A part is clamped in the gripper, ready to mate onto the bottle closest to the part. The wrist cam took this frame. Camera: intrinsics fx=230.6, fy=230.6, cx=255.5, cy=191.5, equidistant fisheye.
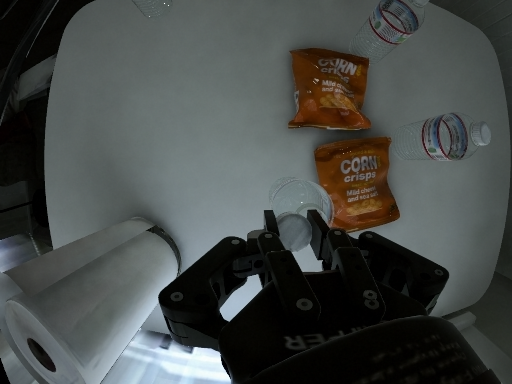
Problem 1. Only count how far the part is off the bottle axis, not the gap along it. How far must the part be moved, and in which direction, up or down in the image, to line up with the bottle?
1.4 mm up

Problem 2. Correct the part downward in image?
No

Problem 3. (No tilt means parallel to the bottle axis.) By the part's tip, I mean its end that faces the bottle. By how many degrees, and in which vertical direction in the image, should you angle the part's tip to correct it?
5° up

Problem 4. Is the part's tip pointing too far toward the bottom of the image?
Yes
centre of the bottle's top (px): (310, 220)
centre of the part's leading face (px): (289, 230)
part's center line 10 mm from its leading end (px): (292, 232)
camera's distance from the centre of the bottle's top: 20.1 cm
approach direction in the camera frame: [0.02, -0.11, 0.99]
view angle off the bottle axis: 18°
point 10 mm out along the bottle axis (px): (312, 223)
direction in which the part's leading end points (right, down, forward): [-0.03, -0.02, 1.00]
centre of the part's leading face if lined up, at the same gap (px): (316, 227)
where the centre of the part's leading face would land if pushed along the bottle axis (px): (286, 222)
